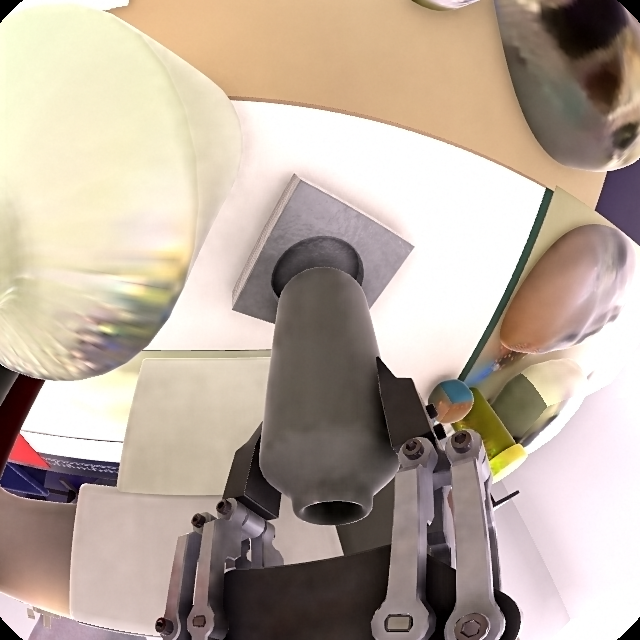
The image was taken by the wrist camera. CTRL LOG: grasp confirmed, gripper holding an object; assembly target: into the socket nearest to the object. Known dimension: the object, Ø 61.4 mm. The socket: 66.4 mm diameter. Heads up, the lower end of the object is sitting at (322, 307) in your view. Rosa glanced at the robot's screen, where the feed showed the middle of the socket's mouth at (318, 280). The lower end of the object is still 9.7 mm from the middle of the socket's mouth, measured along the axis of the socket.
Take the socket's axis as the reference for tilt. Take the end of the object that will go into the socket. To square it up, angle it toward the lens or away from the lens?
Toward the lens
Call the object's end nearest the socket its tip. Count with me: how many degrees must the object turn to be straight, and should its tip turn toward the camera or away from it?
11 degrees, toward the camera.
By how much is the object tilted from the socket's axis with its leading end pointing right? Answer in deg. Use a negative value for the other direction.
9
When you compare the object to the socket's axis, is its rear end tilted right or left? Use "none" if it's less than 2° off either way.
Left
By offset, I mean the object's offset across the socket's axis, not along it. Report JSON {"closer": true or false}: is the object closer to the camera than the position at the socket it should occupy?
{"closer": false}
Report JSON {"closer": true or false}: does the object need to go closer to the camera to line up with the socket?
{"closer": true}
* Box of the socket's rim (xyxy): [271, 236, 363, 318]
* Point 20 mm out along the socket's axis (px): (325, 295)
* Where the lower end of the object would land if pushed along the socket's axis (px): (319, 299)
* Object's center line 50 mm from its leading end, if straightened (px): (342, 355)
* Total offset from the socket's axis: 16.2 mm
